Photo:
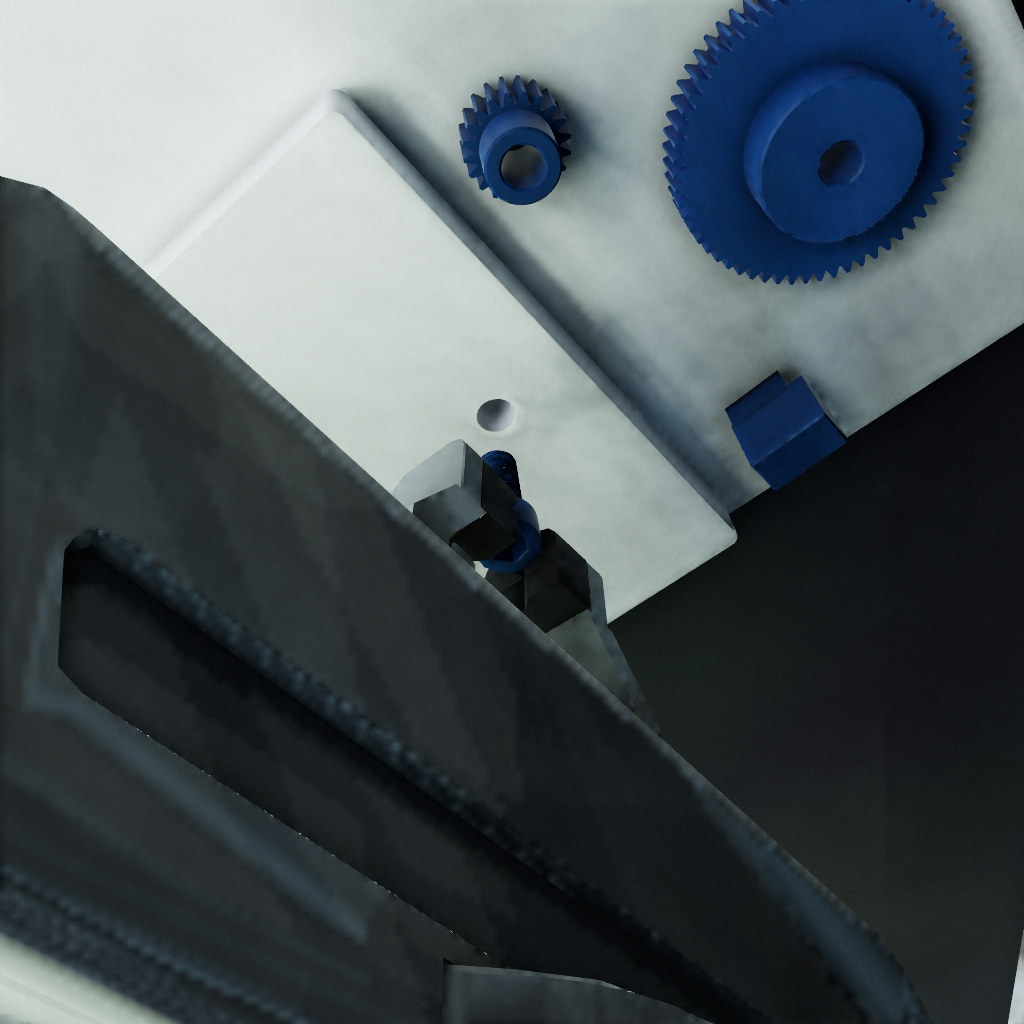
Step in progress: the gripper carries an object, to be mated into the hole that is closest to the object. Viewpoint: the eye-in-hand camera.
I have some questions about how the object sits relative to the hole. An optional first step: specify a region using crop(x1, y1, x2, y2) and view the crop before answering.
crop(350, 290, 570, 510)
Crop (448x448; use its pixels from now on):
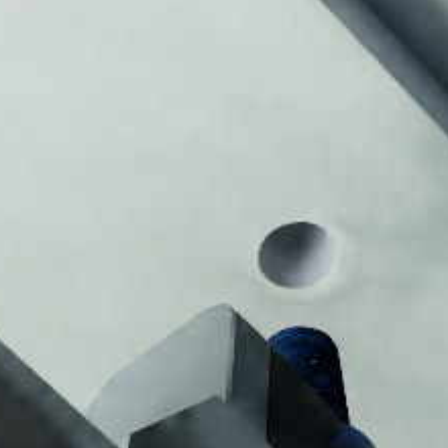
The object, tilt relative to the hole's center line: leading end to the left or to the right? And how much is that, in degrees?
1 degree right
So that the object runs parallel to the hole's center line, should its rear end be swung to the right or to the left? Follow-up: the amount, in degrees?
1 degree right
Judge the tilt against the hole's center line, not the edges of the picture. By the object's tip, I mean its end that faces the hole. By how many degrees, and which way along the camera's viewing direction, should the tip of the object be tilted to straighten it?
5° toward the camera
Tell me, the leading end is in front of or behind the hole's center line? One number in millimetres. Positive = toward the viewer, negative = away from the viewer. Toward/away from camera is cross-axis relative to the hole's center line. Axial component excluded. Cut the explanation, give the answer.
+8.5
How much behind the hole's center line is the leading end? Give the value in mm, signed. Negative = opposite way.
-8.5
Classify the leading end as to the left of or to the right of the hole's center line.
Left
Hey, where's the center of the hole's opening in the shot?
[298, 256]
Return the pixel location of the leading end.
[298, 356]
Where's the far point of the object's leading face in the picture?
[304, 389]
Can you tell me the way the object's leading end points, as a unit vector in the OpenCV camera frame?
[-0.08, -0.57, 0.82]
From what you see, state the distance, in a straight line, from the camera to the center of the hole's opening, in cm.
23.8 cm
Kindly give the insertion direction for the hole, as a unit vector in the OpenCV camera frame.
[-0.11, -0.63, 0.77]
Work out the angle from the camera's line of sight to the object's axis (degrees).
32
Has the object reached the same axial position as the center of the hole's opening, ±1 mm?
No
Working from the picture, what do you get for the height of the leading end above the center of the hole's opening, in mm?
30.0
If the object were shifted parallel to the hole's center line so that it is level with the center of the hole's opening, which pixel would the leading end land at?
[271, 197]
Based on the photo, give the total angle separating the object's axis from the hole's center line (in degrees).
5
